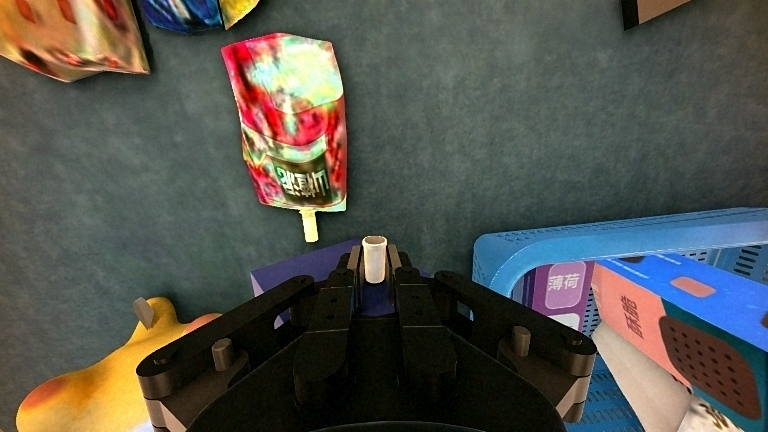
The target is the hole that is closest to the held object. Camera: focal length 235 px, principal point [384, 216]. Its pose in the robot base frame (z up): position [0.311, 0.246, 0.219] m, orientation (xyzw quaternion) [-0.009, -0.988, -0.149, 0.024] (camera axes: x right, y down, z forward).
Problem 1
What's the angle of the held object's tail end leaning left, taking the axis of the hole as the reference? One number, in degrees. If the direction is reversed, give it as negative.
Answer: -1.0
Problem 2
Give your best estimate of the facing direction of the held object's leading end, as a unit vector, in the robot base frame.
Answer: [0.02, 1.00, -0.03]
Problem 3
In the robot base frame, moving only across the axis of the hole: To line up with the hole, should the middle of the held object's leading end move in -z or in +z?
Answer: -z
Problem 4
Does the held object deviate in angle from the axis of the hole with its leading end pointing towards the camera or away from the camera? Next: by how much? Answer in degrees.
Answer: away, 1.7°
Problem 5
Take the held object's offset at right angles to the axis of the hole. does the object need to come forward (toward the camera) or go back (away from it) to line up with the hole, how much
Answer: back, 5.4 mm
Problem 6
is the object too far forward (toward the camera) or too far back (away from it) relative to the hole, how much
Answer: too far forward, 5.4 mm
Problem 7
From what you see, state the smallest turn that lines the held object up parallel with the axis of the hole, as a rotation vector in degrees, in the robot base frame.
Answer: [2, 0, 1]
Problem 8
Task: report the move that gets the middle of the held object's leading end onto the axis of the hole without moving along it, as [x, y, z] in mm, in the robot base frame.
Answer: [0.5, 0.0, -5.4]
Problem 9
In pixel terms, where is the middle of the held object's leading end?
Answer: [374, 278]
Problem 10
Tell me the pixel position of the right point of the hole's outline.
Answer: [385, 279]
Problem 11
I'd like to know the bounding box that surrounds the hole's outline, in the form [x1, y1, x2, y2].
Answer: [363, 274, 385, 286]
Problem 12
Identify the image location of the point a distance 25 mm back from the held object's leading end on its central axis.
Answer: [374, 243]
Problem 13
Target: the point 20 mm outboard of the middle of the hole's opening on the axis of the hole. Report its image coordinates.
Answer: [373, 253]
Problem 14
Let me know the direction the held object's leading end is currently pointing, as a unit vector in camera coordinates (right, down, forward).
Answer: [-0.01, 0.95, 0.32]
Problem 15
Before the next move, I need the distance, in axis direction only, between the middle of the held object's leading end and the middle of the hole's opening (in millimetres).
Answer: 4.7 mm
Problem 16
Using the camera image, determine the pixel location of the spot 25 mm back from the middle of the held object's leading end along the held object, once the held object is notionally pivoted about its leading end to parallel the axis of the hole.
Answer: [374, 243]
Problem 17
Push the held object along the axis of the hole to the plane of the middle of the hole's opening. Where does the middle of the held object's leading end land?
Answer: [375, 284]
